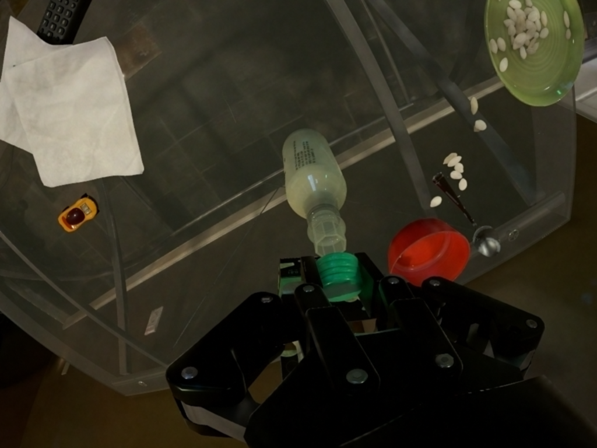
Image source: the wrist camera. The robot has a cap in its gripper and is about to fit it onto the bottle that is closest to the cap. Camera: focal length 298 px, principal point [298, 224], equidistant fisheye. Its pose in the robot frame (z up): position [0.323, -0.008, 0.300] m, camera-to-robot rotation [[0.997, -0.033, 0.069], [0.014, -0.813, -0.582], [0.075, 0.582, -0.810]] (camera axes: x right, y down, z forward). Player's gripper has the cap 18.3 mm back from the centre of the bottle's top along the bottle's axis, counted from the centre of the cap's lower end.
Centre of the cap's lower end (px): [335, 264]
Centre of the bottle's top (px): [330, 246]
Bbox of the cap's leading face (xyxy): [312, 251, 358, 276]
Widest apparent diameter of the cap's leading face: 46 px
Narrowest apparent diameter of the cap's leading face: 24 px
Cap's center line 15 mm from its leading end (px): [339, 288]
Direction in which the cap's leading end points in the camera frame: [-0.08, -0.77, 0.64]
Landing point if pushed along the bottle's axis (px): [330, 243]
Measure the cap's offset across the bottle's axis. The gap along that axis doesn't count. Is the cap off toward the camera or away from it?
toward
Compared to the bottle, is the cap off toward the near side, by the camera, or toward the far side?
Toward the near side, 2.5 mm.
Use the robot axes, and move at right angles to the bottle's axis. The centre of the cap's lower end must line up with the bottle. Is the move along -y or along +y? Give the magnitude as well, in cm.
-y, 0.25 cm
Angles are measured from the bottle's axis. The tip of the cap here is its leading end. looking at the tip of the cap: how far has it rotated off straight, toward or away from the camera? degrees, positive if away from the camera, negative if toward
-14.1°
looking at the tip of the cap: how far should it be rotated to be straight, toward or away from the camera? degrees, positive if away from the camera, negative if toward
+14.1°
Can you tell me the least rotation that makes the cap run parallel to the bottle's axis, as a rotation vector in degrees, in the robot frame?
[-14, 0, 0]
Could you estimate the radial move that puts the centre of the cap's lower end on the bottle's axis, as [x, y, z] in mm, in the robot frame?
[0.5, -2.5, 0.0]
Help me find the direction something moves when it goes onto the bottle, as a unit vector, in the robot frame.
[0.00, 0.00, -1.00]
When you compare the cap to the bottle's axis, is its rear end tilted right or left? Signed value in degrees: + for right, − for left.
-3.4
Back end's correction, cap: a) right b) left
a
